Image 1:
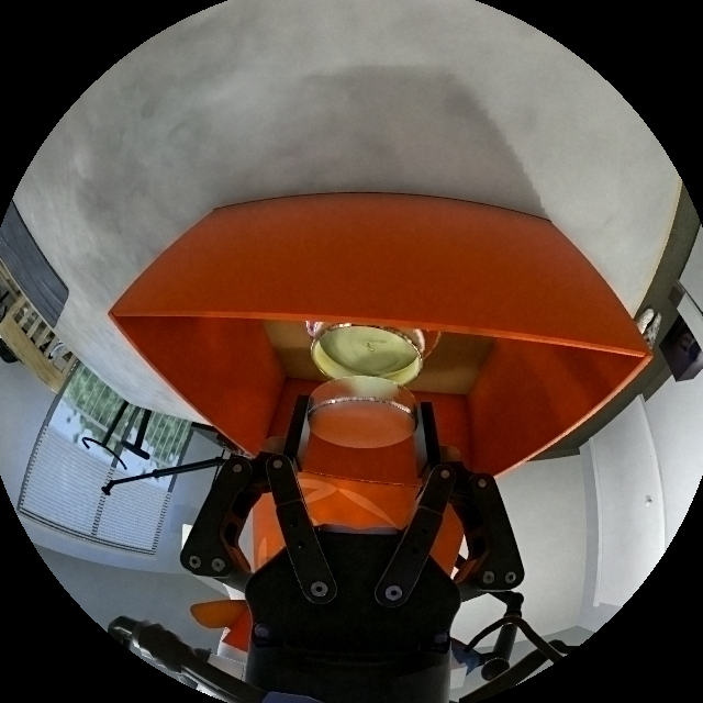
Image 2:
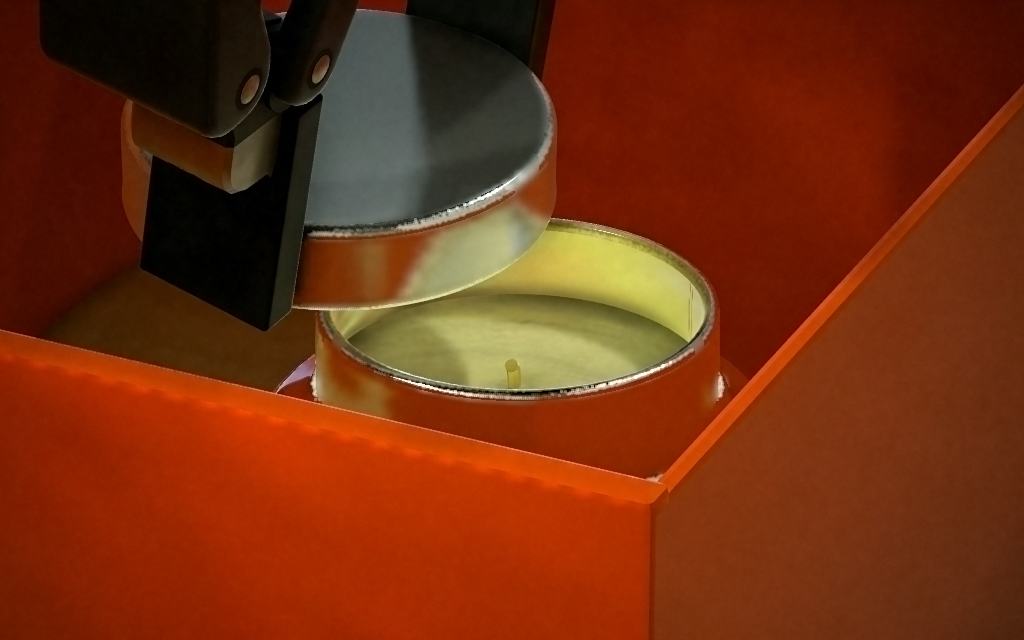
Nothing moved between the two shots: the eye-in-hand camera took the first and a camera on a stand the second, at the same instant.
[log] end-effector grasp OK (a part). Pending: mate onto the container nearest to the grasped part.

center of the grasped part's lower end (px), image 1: [362, 408]
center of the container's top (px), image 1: [365, 364]
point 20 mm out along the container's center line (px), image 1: [360, 398]
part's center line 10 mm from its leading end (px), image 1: [362, 423]
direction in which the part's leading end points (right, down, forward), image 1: [0.05, -0.73, 0.68]
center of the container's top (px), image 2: [517, 300]
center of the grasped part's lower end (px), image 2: [339, 191]
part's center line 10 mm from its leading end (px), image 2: [339, 133]
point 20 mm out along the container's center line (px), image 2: [518, 174]
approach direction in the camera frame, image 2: [-0.01, 0.89, 0.45]
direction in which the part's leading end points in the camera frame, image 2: [-0.02, 0.83, 0.56]
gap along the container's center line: 11 mm
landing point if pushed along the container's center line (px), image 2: [340, 257]
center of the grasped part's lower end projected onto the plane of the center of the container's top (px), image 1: [365, 392]
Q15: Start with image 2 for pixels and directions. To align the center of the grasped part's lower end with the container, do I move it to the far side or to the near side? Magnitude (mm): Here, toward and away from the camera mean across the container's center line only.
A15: 14 mm to the near side
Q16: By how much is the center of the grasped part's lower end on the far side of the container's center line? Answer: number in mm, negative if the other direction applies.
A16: 14
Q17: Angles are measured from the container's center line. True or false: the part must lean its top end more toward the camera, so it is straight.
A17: False
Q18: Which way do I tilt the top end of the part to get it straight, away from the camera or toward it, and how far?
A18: Away from the camera, 8 degrees
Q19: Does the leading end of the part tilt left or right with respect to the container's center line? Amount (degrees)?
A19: 1° left
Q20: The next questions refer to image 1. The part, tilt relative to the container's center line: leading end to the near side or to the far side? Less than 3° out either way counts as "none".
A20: far side
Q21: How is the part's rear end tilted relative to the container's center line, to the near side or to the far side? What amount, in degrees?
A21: 5° to the near side
